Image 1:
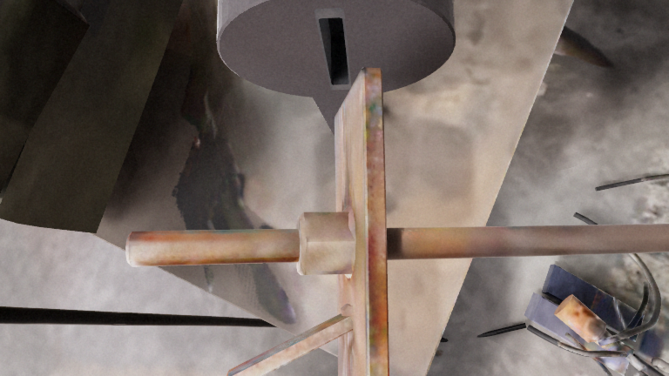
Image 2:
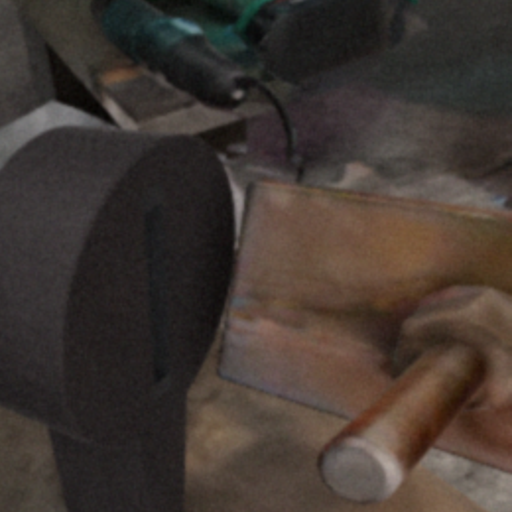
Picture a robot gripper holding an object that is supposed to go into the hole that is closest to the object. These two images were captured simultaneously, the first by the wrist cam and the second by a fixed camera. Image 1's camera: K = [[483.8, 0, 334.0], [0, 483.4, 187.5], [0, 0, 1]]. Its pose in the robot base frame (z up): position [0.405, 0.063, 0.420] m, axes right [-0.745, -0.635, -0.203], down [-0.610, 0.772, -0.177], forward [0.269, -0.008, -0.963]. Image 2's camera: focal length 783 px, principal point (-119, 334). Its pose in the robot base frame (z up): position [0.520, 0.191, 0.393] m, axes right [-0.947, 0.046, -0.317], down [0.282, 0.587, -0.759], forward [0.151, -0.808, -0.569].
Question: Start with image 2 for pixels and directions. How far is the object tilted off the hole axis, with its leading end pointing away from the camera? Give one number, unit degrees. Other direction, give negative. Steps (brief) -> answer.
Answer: If it were straight, the object would be seen about 67° from end-on
It's seen about 68° from end-on
Its rear end leans 68 - 67 = 1° away from the camera, so its leading end points towards the camera
=> -1
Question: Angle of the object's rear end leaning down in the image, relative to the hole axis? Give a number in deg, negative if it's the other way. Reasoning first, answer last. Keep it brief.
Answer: Leading end at (235, 281)
30 mm back along its center line: (370, 313)
If it were straight, that would be at (370, 310)
The difference has a component of 3.3 px down in the image
At about 4.69 px/mm, that's 3.3 / 4.69 = 0.7 mm
Its rear end leans asin(0.7 / 30) = 1° that way, so its leading end points up in the image
=> 1
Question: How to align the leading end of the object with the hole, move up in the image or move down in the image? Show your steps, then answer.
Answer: Leading end at (235, 281), hole at (158, 298)
Gap along the axis ≈ 17.1 mm
Pushed straight in, it lands at (170, 268)
Its miss has a component of 32.8 px up in the image
Scale that way ≈ 3.91 px/mm
Offset = 32.8 / 3.91 = 8.4 mm
=> Down
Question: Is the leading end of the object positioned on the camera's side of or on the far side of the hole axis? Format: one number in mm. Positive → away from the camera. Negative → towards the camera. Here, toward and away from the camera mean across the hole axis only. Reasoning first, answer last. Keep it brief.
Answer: Image 2: leading end at (235, 281), hole at (158, 298)
Image 1: leading end at (354, 94), hole at (336, 56)
Let g be the gap along the axis, d the offset away from image 2's camera, and s the offset downward in image 2
s ≈ -8.4 mm
In image 2 it looks 16.0 mm out along the axis: 0.89 g + 0.46 d + 0.01 s = 16.0
In image 1 it looks 6.0 mm across the axis (right is positive): 0.86 d - 0.51 s = 6.0
Solving: g = 17.0 mm, d = 2.0 mm
=> 2.0
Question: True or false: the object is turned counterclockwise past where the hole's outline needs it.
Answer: False
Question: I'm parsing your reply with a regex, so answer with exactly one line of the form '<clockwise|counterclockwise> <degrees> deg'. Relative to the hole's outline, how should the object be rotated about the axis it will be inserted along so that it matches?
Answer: counterclockwise 13 deg
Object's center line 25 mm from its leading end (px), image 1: (356, 167)
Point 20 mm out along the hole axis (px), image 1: (337, 109)
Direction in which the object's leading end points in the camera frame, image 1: [-0.02, -0.99, 0.15]
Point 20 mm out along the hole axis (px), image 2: (233, 317)
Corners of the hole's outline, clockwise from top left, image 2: (145, 213), (161, 200), (169, 372), (155, 386)
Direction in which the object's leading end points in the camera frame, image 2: [-0.67, -0.28, 0.69]
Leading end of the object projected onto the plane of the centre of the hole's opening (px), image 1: (353, 47)
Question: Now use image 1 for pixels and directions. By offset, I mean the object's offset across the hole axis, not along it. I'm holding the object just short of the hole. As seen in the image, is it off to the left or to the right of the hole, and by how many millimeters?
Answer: To the right, 6.1 mm
